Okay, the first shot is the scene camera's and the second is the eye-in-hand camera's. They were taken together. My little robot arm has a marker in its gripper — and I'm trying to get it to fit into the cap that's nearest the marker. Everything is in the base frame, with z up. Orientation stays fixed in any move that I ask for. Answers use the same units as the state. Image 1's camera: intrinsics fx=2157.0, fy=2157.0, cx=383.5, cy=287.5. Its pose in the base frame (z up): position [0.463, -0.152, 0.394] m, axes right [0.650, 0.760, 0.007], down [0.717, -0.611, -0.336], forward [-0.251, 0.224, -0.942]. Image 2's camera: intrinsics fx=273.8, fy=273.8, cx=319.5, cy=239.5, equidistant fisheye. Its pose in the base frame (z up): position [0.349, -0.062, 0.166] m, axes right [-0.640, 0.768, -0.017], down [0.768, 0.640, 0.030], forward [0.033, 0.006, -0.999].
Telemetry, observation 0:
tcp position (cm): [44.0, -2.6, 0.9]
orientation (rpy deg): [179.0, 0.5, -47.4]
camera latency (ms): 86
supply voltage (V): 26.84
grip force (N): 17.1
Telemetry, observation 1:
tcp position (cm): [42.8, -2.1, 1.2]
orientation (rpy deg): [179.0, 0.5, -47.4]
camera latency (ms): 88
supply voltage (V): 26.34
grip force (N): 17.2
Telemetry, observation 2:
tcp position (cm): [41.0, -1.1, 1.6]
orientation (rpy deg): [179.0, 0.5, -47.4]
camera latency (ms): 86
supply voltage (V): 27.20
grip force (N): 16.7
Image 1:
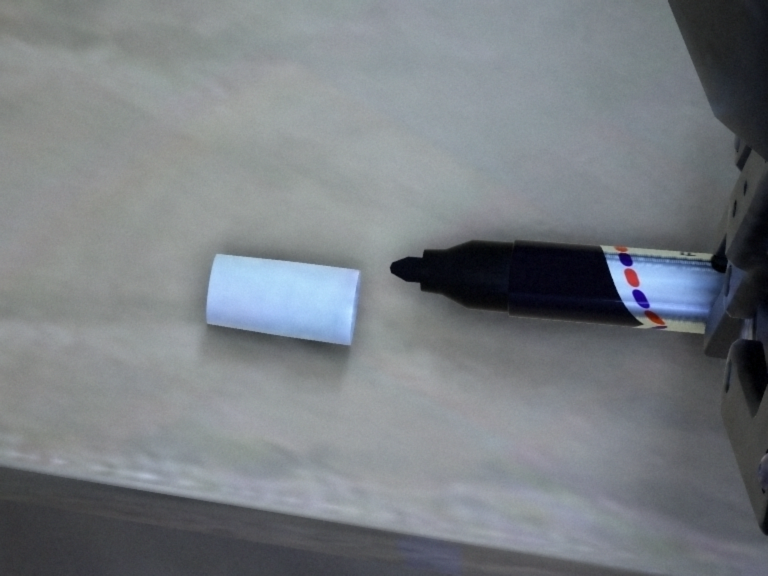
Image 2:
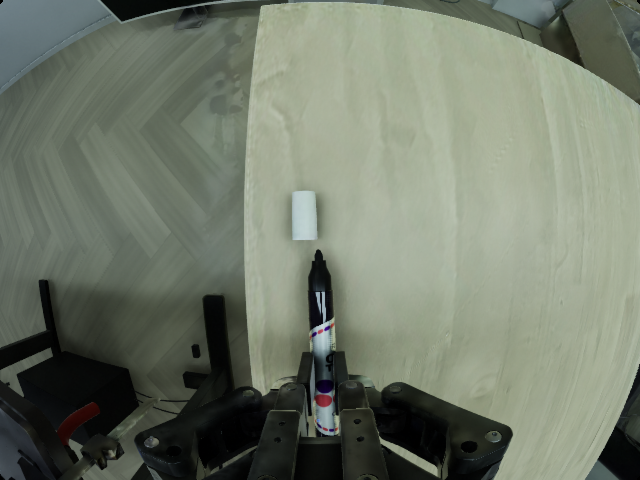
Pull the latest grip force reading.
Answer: 16.7 N
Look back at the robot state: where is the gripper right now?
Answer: [41.0, -1.1, 1.6]
